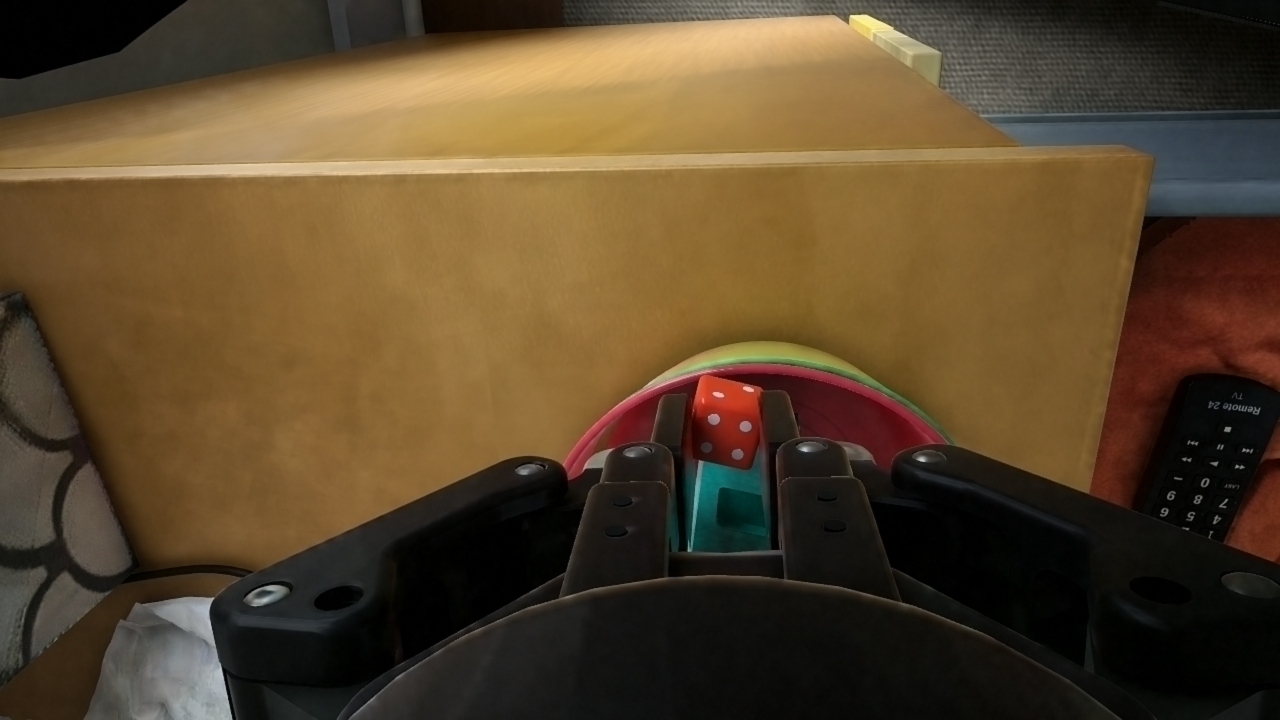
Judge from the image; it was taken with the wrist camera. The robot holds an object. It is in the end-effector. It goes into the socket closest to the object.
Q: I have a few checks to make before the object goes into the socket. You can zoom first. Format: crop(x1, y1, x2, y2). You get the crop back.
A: crop(610, 290, 900, 580)
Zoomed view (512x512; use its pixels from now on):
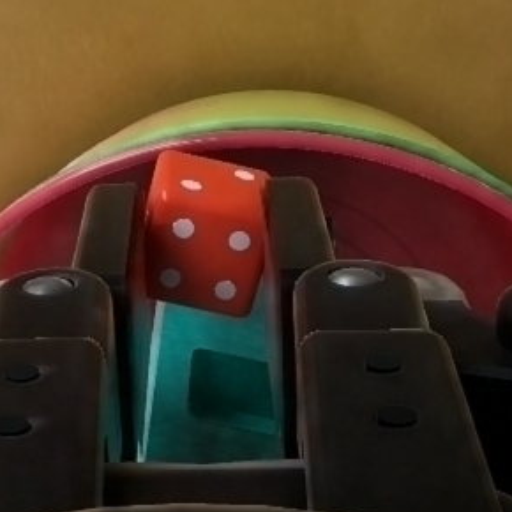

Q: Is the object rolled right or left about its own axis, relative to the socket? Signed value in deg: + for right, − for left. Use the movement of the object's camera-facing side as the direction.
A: 3

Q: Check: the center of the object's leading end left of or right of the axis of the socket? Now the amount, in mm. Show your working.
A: Leading end at [189, 284], socket at [251, 393]
Gap along the axis ≈ 15.7 mm
Pushed straight in, it lands at [166, 383]
Its miss has a component of 85.1 px left
Scale that way ≈ 7.48 px/mm
Offset = 85.1 / 7.48 = 11.4 mm
Final answer: Left, 11.4 mm

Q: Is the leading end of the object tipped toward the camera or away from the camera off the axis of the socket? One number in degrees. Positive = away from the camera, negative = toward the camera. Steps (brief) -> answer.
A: If it were straight, the object would be seen about 61° from end-on
It's seen about 63° from end-on
Its rear end leans 63 - 61 = 2° away from the camera, so its leading end points toward the camera
Final answer: -2

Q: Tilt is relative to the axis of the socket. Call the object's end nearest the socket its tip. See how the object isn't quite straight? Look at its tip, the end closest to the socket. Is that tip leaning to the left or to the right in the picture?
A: Left

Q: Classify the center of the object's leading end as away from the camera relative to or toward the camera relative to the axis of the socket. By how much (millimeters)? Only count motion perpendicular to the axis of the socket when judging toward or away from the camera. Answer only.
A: Toward, 3.3 mm

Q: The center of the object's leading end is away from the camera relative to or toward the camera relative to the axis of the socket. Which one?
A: Toward
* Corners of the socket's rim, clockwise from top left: [192, 346], [312, 372], [315, 444], [186, 415]
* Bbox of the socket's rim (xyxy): [186, 346, 315, 444]
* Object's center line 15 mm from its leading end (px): [217, 181]
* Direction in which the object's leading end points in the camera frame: [-0.20, 0.91, 0.37]
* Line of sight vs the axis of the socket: 57 deg
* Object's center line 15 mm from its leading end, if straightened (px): [213, 182]
